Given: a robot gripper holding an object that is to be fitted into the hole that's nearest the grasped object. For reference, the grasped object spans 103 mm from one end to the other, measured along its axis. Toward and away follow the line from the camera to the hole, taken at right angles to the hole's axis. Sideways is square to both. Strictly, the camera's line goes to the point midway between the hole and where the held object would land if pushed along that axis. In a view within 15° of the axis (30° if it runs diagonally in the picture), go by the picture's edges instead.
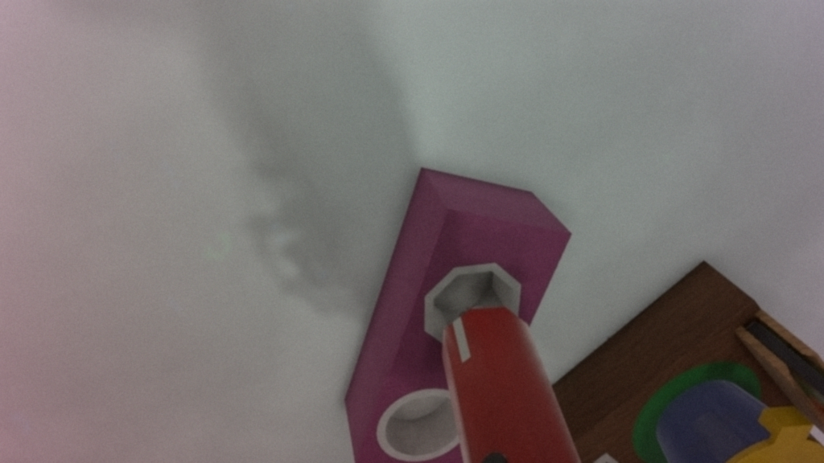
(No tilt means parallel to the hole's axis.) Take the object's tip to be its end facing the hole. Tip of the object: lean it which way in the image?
Left

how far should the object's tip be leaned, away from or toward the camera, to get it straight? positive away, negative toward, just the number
+2°

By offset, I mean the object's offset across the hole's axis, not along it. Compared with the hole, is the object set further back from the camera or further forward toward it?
Further back

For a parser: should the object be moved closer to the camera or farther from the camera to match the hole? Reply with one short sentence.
It should be moved closer to the camera.
